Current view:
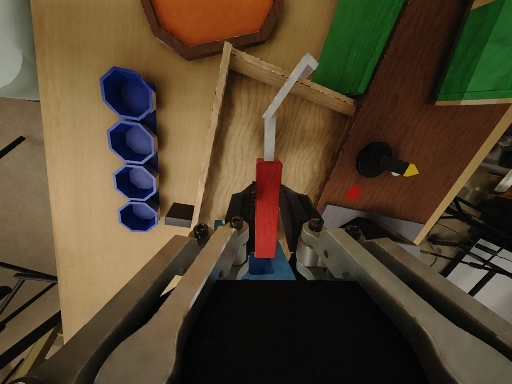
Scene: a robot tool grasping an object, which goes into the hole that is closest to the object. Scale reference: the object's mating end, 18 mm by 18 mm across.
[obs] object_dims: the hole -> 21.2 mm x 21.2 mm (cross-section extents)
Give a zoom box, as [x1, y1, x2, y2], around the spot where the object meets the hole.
[170, 170, 310, 310]
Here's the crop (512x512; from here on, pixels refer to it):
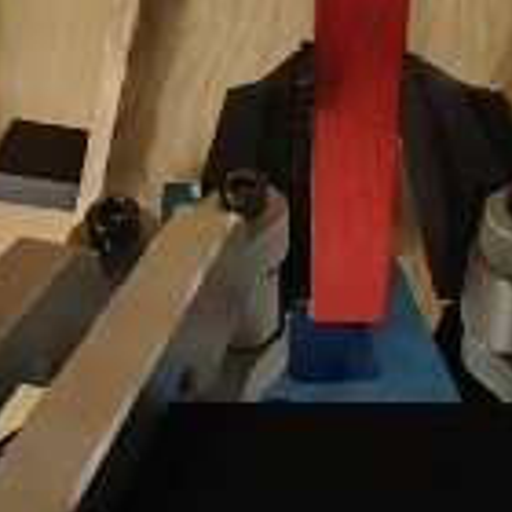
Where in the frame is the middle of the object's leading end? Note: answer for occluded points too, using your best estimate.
[346, 299]
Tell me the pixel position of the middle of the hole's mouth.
[329, 345]
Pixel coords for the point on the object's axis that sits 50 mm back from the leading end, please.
[354, 112]
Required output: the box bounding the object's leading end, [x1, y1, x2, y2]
[309, 274, 388, 327]
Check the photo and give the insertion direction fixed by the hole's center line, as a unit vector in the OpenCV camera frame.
[-0.12, 0.92, 0.37]
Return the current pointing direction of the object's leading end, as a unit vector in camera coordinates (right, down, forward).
[-0.01, 0.93, 0.37]
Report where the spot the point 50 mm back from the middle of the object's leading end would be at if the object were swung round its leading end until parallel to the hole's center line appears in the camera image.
[379, 114]
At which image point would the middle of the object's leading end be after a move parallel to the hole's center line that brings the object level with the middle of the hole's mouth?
[342, 320]
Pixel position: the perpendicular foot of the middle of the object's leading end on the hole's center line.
[333, 323]
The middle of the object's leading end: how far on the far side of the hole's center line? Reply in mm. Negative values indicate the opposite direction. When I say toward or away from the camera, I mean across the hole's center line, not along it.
+8.8
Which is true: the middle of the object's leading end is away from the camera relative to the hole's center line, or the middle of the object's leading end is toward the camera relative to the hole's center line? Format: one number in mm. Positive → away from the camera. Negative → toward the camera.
+8.8
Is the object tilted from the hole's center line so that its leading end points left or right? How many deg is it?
right, 6°
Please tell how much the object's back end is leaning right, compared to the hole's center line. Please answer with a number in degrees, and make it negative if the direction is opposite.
-6
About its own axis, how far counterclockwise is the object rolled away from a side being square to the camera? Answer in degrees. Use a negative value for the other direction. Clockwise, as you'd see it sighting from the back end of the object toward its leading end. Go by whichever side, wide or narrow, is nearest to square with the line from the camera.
+6
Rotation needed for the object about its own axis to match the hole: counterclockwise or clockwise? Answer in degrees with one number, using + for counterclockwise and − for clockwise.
+8
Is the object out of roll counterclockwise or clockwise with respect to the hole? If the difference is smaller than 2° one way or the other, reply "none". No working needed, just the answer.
clockwise
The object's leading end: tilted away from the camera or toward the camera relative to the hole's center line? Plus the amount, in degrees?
away, 1°
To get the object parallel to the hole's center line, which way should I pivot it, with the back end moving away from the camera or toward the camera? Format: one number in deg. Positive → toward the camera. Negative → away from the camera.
-1
